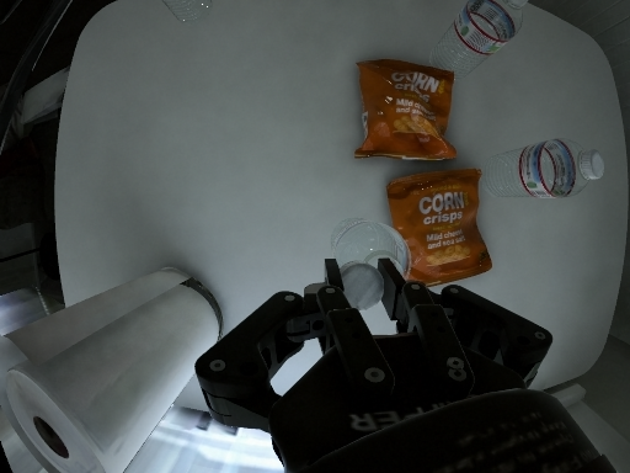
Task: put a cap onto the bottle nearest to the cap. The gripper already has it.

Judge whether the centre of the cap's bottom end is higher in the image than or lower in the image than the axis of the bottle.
Lower
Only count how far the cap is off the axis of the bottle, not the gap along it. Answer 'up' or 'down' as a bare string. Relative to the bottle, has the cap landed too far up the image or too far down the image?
down
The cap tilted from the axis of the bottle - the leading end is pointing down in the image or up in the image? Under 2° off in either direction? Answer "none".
Down
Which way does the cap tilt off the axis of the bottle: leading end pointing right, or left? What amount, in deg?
Left, 3°
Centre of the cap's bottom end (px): (356, 283)
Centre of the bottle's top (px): (381, 271)
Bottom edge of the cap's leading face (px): (356, 306)
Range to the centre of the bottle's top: 20.1 cm
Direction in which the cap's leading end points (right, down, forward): [-0.03, -0.02, 1.00]
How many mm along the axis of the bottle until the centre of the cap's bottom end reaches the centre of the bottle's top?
Can't tell exactly from this far: about 12 to 33 mm. A closer look would settle it.
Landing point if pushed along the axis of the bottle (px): (352, 273)
